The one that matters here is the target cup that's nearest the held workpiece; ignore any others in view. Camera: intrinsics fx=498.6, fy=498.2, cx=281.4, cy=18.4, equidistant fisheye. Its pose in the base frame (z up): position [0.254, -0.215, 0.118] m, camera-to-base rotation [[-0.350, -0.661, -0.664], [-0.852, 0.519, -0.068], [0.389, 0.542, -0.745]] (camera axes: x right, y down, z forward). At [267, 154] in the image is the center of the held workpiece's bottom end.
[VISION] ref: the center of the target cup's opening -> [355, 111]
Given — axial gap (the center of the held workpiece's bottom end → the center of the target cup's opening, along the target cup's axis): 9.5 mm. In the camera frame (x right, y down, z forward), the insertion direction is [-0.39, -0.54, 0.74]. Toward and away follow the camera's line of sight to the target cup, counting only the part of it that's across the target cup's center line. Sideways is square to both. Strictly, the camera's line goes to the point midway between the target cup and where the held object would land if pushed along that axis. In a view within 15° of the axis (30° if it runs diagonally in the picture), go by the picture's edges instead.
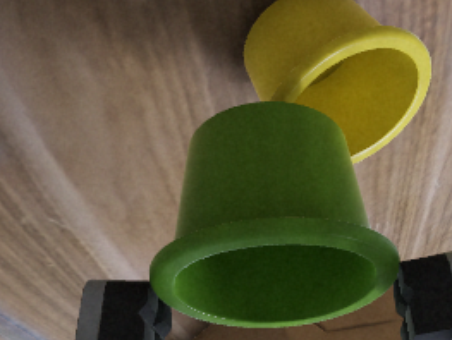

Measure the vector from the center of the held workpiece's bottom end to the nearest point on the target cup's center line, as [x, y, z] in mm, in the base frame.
[-17.7, -25.9, 0.0]

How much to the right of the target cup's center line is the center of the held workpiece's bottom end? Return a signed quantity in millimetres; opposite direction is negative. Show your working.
Leading end at [267, 154], target cup at [355, 111]
Gap along the axis ≈ 9.5 mm
Pushed straight in, it lands at [253, 128]
Its miss has a component of 95.0 px to the left
Scale that way ≈ 3.68 px/mm
Offset = 95.0 / 3.68 = 25.8 mm
Answer: -25.8

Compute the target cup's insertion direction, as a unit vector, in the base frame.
[0.00, 0.00, -1.00]

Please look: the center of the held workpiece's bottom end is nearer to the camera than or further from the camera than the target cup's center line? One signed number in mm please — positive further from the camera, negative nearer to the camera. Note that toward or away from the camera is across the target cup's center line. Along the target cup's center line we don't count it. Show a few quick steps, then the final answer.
Leading end at [267, 154], target cup at [355, 111]
Gap along the axis ≈ 9.5 mm
Pushed straight in, it lands at [253, 128]
Its miss has a component of 39.1 px nearer to the camera
Scale that way ≈ 2.19 px/mm
Offset = 39.1 / 2.19 = 17.9 mm
Answer: -17.9

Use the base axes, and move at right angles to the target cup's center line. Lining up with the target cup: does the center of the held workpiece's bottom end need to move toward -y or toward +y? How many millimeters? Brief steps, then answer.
Move to the right ≈ 25.8 mm, along [0.01, -1.00, 0.00]
Move further from the camera ≈ 17.9 mm, along [-1.00, -0.01, 0.00]
y: 25.8 × -1.0 + 17.9 × -0.01 = -26.0 mm
Answer: -y, 26.0 mm

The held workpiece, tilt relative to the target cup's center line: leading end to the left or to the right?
right

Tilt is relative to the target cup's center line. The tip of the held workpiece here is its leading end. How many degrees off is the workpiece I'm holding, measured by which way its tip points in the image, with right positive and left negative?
18°

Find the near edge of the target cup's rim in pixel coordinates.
[333, 65]

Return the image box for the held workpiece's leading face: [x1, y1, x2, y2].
[187, 99, 346, 198]

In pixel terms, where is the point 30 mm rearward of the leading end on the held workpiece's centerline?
[274, 264]

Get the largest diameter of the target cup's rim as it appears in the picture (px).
155 px

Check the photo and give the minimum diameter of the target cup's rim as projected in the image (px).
87 px

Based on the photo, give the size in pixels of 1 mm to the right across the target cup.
3.5

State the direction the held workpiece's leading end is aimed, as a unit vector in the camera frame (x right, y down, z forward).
[-0.07, -0.59, 0.81]

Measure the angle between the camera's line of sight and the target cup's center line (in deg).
55°

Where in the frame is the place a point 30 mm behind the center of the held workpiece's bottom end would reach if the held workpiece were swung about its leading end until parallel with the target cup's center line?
[320, 254]

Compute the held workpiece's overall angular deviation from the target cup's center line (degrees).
19°
